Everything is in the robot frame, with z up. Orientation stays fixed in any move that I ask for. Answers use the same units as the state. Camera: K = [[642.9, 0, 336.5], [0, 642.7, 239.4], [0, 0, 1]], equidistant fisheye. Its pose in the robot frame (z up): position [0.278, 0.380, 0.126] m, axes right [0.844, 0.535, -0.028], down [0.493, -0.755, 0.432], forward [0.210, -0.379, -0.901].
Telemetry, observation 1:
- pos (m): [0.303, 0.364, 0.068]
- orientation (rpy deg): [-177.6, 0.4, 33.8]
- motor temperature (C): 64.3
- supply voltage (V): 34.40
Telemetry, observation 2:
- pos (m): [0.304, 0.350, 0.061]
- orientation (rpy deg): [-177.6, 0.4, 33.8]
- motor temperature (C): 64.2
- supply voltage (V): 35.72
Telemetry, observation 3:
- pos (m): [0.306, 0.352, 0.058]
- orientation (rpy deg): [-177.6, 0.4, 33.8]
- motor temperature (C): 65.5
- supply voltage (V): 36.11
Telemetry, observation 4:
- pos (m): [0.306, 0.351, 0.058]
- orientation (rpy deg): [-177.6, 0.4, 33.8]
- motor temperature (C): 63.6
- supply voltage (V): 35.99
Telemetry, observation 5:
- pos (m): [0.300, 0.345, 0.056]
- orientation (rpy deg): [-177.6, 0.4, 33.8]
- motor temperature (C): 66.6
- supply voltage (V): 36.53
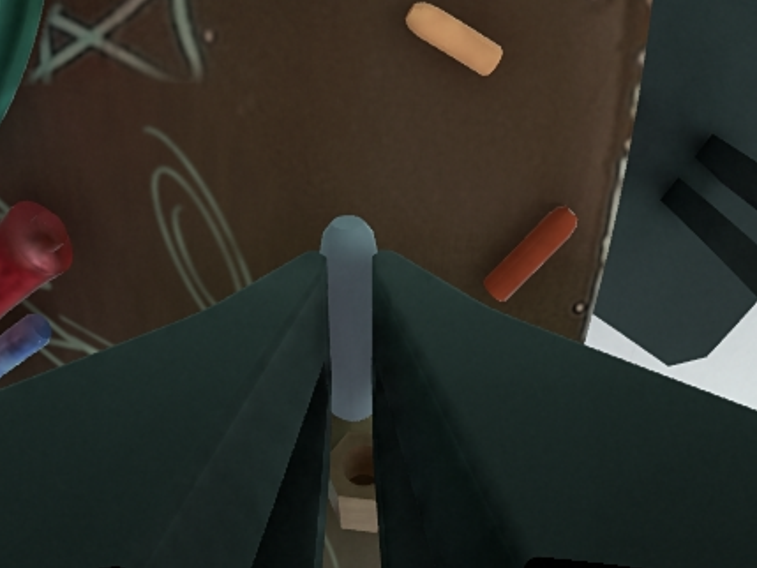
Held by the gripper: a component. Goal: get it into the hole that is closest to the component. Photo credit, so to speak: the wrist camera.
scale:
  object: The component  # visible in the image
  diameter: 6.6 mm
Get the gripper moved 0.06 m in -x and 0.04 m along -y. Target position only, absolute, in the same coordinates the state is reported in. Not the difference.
[0.240, 0.305, 0.056]

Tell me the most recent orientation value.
[-177.6, 0.4, 33.8]

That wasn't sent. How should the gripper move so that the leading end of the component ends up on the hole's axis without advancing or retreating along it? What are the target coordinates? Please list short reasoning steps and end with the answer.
Now at [0.300, 0.345, 0.056]
Move by [0.001, 0.001, 0.000]
x: 0.300 + 0.001 = 0.301
y: 0.345 + 0.001 = 0.346
z: 0.056 + 0.000 = 0.056
Answer: [0.301, 0.346, 0.056]
